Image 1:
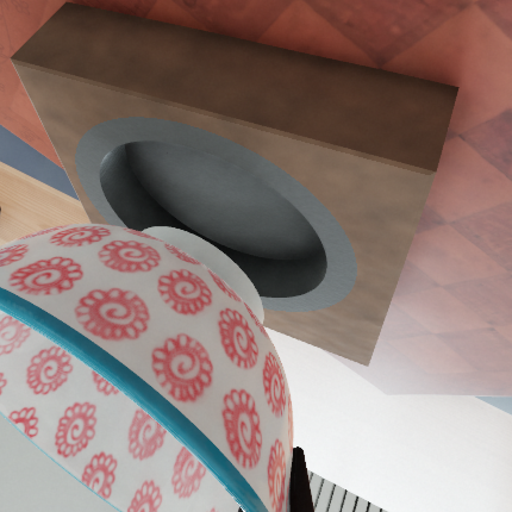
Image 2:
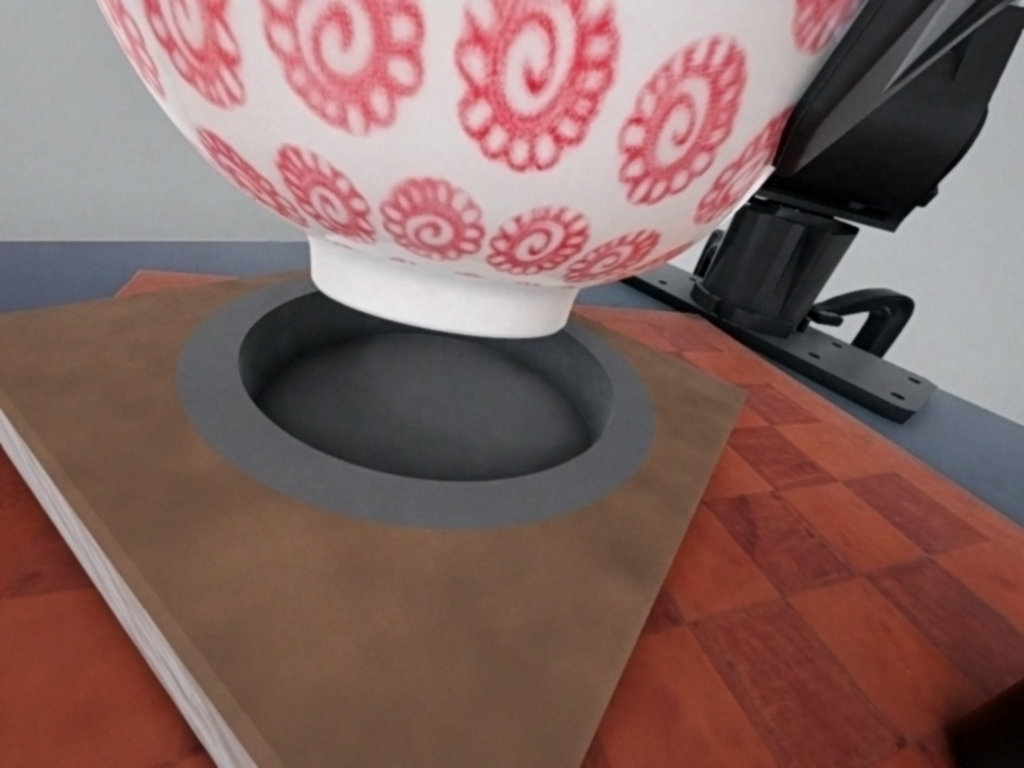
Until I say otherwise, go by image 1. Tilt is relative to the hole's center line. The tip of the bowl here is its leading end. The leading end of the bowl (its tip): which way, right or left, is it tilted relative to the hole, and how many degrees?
Right, 9°
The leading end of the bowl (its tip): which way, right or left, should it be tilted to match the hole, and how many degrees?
Left, 9°
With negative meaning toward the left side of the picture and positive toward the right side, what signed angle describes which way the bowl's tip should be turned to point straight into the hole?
-9°
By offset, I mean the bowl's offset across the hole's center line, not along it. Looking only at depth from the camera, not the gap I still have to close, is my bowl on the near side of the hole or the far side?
It's on the far side.
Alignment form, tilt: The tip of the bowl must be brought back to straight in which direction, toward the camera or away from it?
The tip must be brought back 6° toward the camera.
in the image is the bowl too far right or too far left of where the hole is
too far right
